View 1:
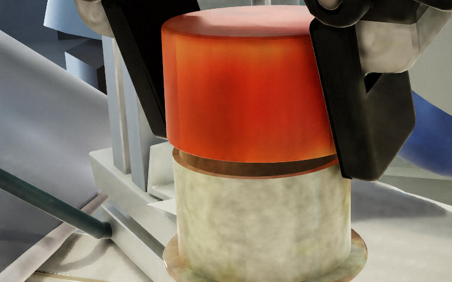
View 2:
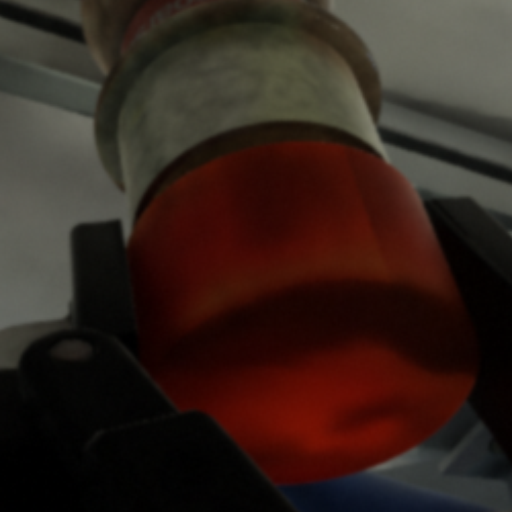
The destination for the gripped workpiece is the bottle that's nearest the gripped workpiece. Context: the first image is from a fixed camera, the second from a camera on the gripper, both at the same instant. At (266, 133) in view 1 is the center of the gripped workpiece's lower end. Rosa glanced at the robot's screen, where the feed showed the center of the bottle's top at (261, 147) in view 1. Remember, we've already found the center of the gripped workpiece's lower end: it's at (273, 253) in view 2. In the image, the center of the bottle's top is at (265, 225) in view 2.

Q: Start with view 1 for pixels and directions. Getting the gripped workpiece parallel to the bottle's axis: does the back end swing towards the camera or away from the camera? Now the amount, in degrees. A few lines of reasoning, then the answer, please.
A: Leading end at (266, 133)
20 mm back along its center line: (264, 41)
If it were straight, that would be at (263, 42)
The difference has a component of 0.7 px away from the camera
At about 1.03 px/mm, that's 0.7 / 1.03 = 0.7 mm
Its back end leans asin(0.7 / 20) = 2° that way, so its leading end points towards the camera
Final answer: Towards, 2°
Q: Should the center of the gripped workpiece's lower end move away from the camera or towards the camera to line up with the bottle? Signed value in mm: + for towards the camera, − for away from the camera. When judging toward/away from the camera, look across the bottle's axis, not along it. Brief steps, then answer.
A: View 1: leading end at (266, 133), bottle at (261, 147)
View 2: leading end at (273, 253), bottle at (265, 225)
Let g be the gap along the axis, d the offset away from view 1's camera, and s the offset to the right in view 1
s ≈ 1.2 mm
In view 1 it looks 3.1 mm out along the axis: 0.95 g + 0.32 d = 3.1
In view 2 it looks 4.0 mm out along the axis: 0.71 g + 0.66 d + 0.25 s = 4.0
Solving: g = 2.2 mm, d = 3.3 mm
Final answer: 3.3
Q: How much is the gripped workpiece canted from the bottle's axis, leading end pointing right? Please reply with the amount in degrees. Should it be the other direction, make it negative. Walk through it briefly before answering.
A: Leading end at (266, 133)
20 mm back along its center line: (264, 41)
If it were straight, that would be at (263, 42)
The difference has a component of 1.0 px right
At about 4.79 px/mm, that's 1.0 / 4.79 = 0.2 mm
Its back end leans asin(0.2 / 20) = 1° that way, so its leading end points left
Final answer: -1
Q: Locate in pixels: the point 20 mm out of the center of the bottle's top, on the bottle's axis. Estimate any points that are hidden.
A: (257, 56)
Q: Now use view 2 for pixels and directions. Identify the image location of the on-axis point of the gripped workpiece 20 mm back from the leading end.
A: (303, 366)
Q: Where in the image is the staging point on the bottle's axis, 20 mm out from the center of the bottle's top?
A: (294, 333)
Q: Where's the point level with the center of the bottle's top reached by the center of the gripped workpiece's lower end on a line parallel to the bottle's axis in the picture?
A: (270, 242)
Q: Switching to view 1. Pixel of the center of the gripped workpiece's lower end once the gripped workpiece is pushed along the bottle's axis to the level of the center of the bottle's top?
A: (266, 142)
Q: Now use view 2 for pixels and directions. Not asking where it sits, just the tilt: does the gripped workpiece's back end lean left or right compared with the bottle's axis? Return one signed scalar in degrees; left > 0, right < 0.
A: 0
